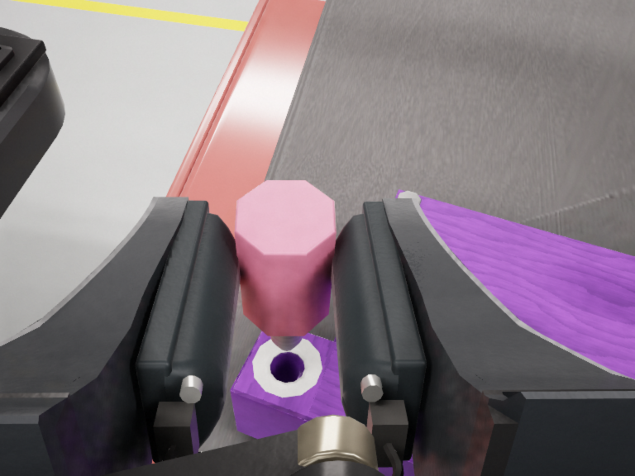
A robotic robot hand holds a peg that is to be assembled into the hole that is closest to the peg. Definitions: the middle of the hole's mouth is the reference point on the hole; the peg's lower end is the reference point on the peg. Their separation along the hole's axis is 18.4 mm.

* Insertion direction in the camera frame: [-0.03, 0.64, 0.77]
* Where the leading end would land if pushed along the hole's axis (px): (287, 377)

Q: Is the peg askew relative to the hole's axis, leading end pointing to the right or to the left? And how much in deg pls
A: 0°
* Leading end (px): (286, 344)
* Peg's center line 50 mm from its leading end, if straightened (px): (284, 211)
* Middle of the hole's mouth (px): (287, 364)
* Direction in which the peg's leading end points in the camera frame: [-0.03, 0.63, 0.78]
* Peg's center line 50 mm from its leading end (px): (285, 214)

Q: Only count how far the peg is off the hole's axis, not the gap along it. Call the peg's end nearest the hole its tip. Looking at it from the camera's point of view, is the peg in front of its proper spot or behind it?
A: front

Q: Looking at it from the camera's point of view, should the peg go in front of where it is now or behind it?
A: behind
